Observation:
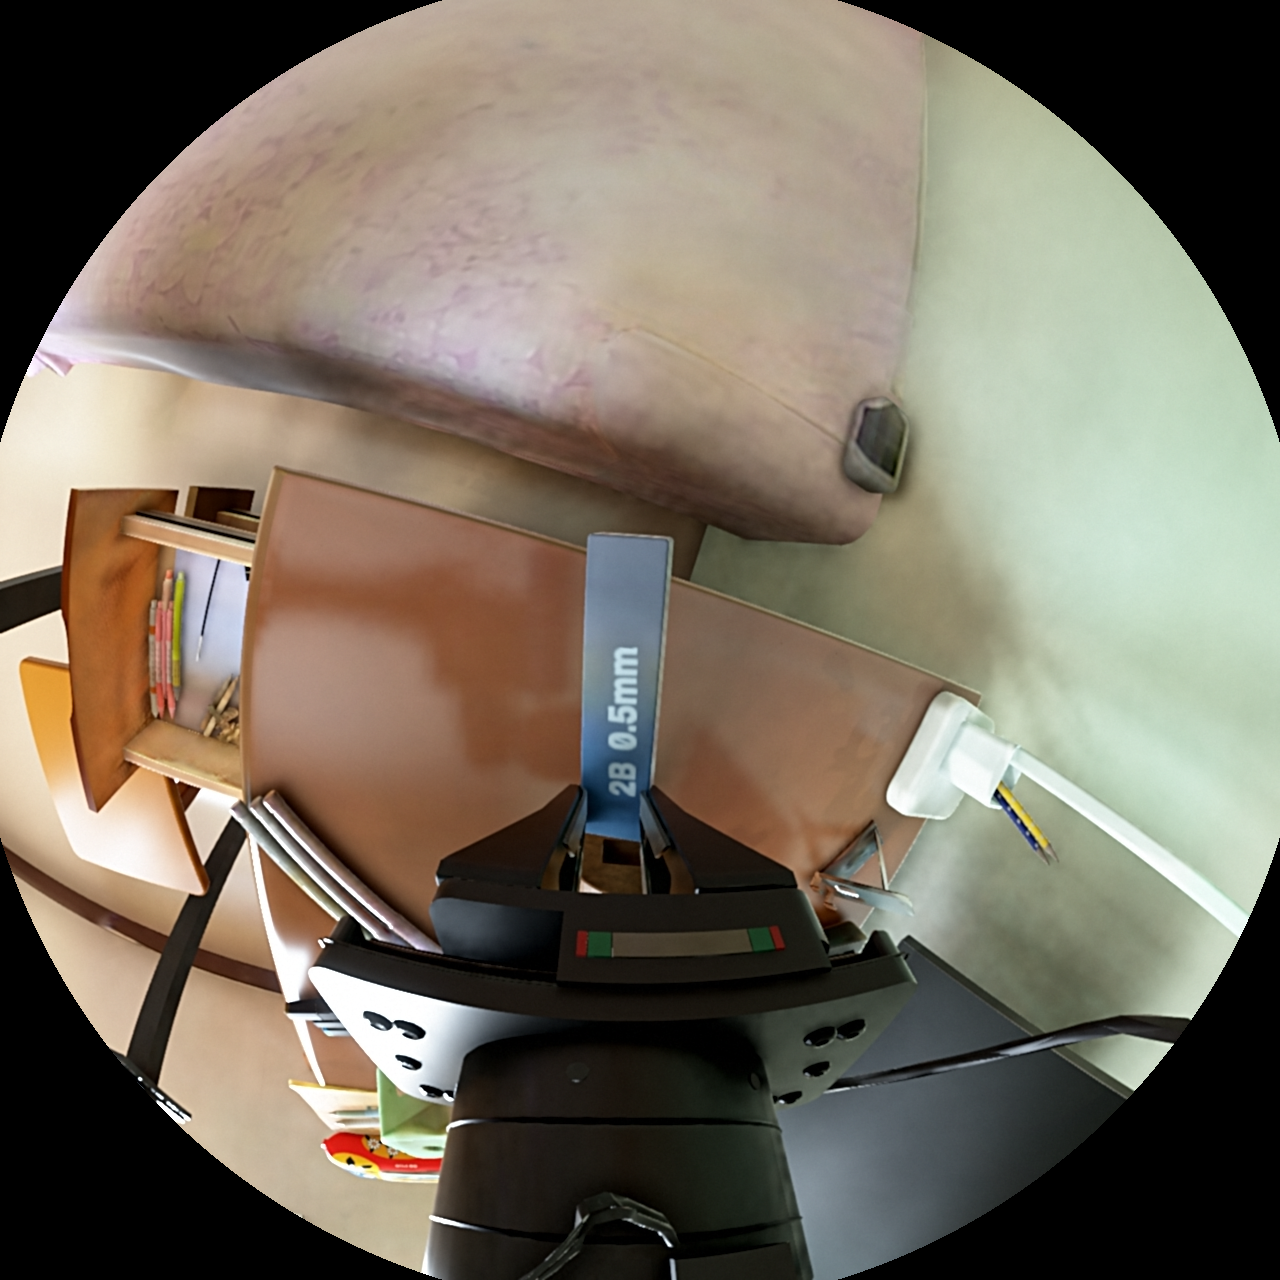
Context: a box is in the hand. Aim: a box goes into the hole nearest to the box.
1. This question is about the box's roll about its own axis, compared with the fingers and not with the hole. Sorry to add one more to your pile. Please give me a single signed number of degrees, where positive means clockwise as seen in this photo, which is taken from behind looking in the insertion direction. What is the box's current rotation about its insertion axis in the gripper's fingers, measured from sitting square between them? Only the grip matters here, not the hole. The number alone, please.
12
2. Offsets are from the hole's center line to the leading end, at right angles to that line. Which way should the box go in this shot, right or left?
It should go right.
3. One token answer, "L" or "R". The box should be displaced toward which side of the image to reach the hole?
R
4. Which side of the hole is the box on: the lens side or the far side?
the lens side
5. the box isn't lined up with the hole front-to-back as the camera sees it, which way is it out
forward, toward the camera
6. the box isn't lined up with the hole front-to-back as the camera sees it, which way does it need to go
back, away from the camera
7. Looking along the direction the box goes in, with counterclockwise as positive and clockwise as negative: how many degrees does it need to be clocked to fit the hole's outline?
8°
